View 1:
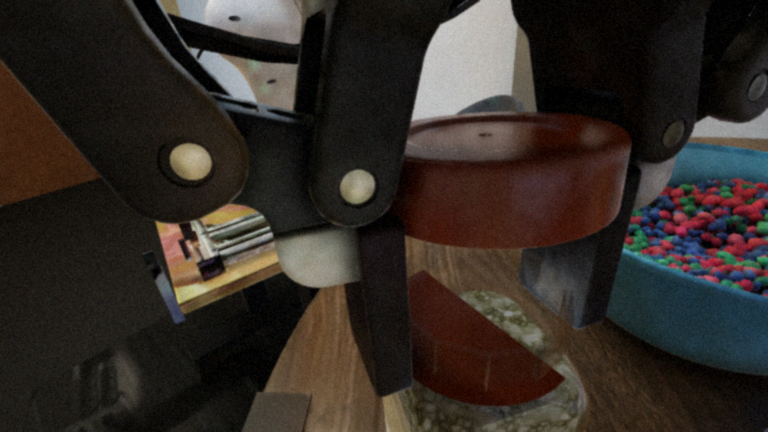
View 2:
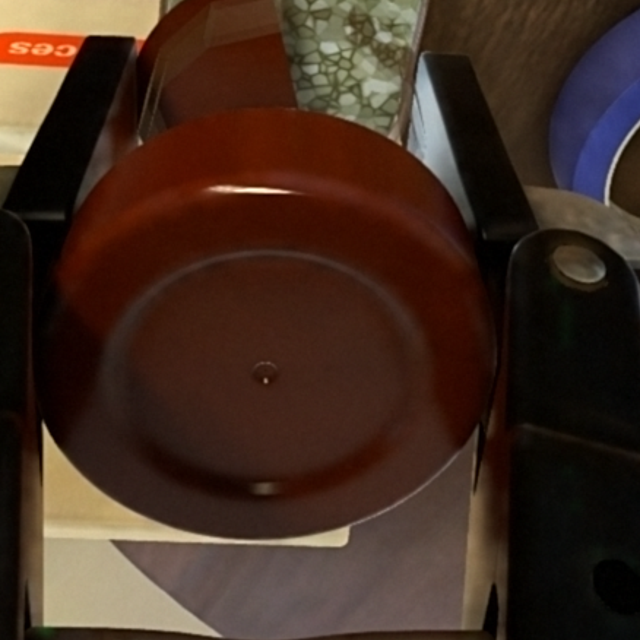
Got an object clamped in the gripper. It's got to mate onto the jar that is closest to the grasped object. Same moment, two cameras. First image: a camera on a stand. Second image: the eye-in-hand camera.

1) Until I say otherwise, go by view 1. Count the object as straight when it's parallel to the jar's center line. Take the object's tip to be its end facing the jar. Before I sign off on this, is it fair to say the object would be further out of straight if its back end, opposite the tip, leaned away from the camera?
Yes

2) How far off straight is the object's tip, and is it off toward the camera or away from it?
6°, toward the camera

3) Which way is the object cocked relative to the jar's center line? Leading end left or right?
Right

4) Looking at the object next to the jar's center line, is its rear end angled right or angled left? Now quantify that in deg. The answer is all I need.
3° left

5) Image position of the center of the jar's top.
(478, 285)

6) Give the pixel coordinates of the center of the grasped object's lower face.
(483, 194)

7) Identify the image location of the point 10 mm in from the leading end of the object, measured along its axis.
(485, 142)

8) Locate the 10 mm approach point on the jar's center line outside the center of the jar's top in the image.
(481, 248)

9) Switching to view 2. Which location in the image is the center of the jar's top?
(280, 148)

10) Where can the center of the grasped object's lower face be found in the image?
(269, 285)

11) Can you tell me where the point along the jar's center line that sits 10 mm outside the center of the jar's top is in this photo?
(277, 203)

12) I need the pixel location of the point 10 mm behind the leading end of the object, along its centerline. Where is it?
(266, 362)

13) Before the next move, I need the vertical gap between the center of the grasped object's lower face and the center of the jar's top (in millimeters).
22.4

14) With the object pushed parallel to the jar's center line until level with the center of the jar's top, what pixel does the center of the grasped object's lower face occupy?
(277, 146)

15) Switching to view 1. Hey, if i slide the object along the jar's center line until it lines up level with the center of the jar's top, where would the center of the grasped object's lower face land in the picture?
(475, 285)
